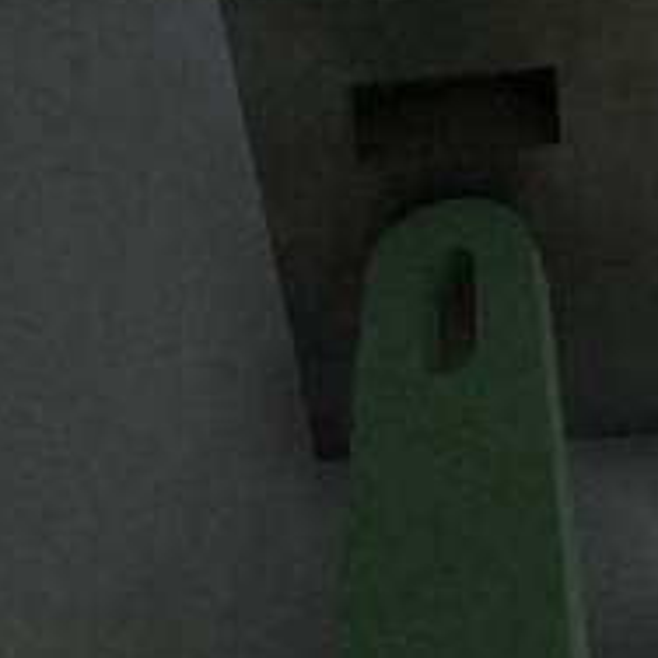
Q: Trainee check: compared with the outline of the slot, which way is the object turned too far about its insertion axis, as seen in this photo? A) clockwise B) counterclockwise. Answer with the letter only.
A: B
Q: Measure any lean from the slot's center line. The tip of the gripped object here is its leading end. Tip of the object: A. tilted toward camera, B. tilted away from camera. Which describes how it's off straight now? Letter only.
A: A
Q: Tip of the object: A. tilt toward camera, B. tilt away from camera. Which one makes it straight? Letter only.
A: B
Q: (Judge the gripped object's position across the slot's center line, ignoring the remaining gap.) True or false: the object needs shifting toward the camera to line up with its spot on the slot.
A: True
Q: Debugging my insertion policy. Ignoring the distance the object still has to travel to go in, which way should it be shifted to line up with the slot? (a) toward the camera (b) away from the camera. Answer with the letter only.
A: a
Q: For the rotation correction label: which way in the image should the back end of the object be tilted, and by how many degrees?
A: Right, 2°
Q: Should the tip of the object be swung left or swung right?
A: It should be swung left.
